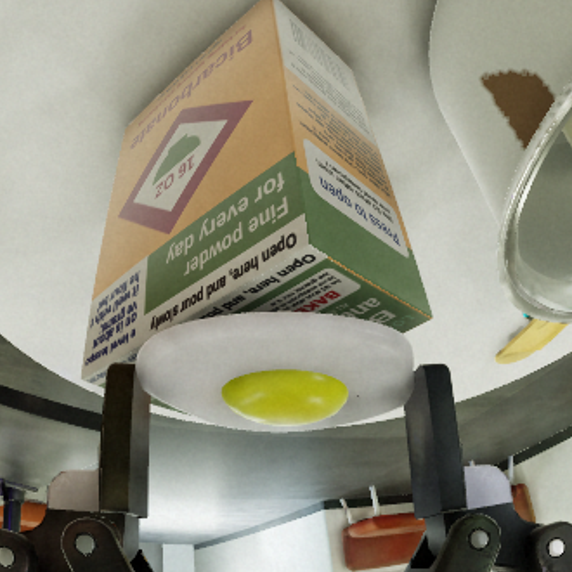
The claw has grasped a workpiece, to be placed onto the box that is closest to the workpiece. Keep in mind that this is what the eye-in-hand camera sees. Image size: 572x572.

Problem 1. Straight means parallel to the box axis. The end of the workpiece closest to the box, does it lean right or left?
It leans right.
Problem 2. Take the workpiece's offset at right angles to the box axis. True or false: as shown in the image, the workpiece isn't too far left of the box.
True
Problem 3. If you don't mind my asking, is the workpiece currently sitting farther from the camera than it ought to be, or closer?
closer
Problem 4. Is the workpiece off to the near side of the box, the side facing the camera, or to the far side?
near
